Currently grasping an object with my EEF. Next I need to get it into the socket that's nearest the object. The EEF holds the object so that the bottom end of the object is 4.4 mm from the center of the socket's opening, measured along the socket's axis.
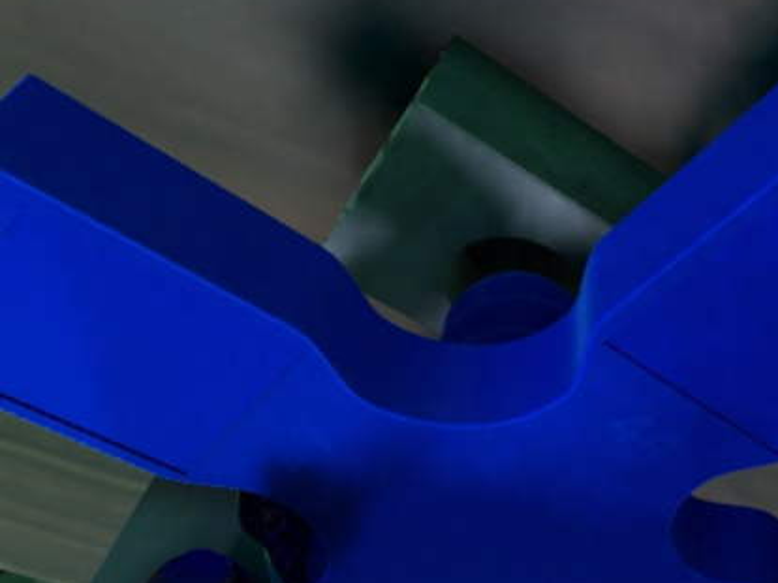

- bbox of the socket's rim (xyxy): [444, 236, 585, 344]
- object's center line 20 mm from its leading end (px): [510, 409]
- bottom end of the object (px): [520, 309]

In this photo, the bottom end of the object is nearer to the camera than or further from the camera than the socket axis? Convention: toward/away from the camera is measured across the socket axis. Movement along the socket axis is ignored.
nearer
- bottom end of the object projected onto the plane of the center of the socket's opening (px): [525, 291]
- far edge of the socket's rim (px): [501, 341]
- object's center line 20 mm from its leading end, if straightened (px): [492, 407]
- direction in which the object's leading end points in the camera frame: [-0.01, -0.65, 0.76]
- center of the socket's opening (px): [515, 293]

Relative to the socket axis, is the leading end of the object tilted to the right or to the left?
left

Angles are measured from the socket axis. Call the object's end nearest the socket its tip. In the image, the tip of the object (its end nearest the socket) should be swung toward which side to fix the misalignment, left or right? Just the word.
right
